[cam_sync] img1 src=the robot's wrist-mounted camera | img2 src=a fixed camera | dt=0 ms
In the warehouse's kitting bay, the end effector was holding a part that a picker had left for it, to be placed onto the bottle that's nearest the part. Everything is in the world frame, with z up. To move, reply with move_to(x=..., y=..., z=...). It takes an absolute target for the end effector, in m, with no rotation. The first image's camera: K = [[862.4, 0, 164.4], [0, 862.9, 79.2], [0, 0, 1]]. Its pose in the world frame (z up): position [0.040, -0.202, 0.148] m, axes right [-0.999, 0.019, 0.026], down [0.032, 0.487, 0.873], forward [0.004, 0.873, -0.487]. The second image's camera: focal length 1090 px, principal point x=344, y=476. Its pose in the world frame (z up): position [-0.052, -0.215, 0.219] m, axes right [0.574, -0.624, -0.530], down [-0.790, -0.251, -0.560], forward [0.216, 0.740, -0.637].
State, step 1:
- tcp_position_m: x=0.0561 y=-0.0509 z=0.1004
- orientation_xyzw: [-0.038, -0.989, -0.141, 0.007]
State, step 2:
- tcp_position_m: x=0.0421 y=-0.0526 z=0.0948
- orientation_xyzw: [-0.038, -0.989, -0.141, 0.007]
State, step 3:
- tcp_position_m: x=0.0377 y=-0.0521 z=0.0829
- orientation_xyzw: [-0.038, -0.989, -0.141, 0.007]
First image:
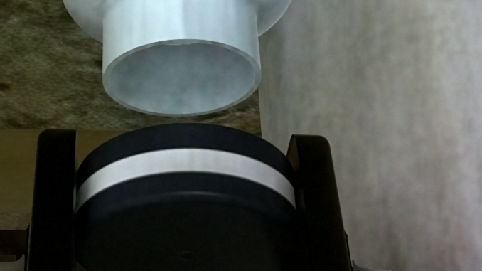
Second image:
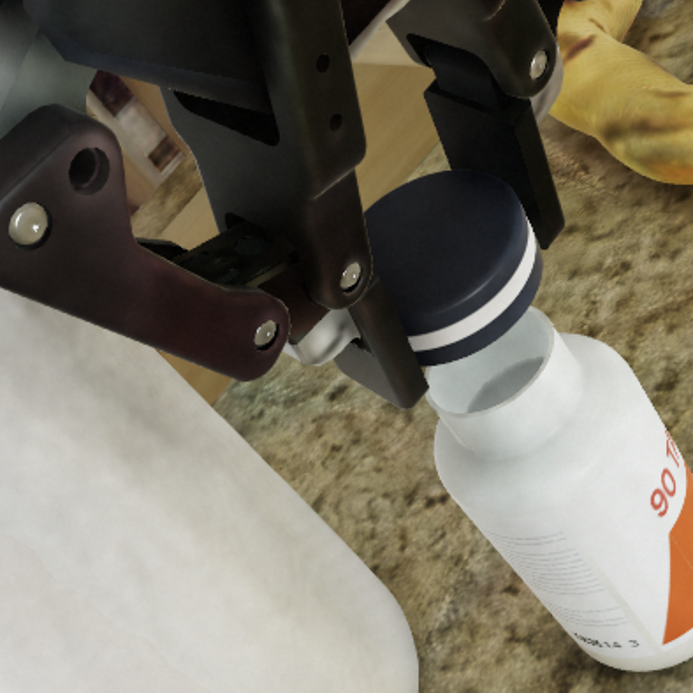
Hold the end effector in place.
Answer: move_to(x=0.0377, y=-0.0521, z=0.0829)
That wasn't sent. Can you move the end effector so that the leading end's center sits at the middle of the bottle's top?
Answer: move_to(x=0.0374, y=-0.0488, z=0.0598)
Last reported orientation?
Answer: [-0.038, -0.989, -0.141, 0.007]
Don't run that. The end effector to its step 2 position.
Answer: move_to(x=0.0421, y=-0.0526, z=0.0948)
